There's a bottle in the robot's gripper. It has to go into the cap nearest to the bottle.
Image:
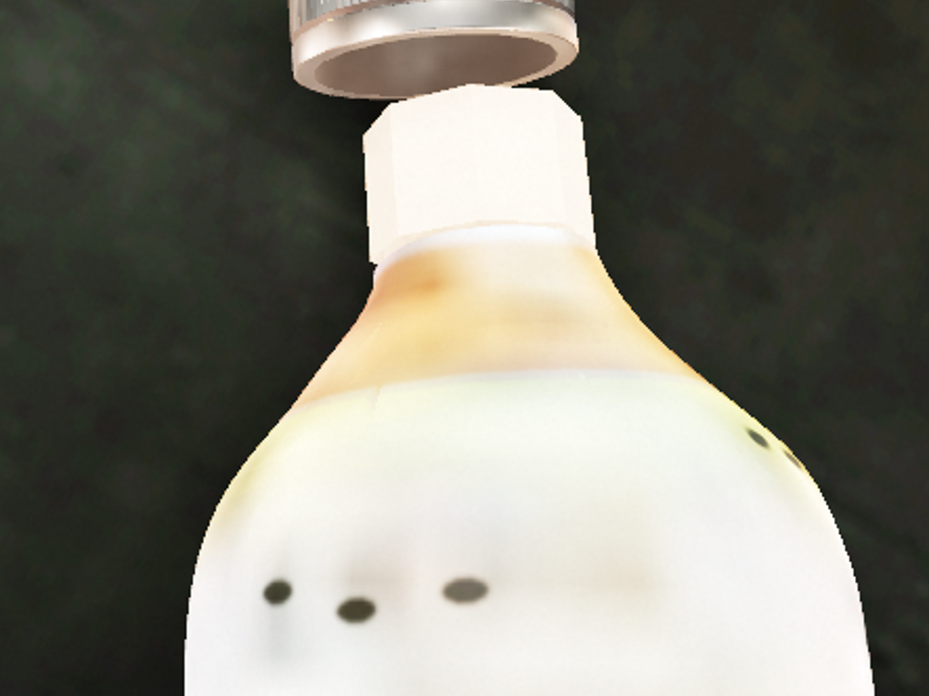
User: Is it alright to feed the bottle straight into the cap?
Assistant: Not yet. Tilt the bottle's rear end 10° away from the camera, pivoting on its leading end. Move the bottle 3.5 mm left and 11.4 mm towards the camera. Then slide it straight in.

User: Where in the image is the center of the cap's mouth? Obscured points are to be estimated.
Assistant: (435, 65)

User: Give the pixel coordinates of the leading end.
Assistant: (471, 126)

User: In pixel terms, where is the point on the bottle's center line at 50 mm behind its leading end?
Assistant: (508, 571)

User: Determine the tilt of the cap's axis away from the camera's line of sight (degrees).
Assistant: 77°

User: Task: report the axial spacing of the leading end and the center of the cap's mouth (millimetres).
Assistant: 4.9 mm

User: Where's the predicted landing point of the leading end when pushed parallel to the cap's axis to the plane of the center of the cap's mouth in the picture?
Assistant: (468, 85)

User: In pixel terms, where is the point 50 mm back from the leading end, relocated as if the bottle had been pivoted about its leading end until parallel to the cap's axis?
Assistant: (506, 567)
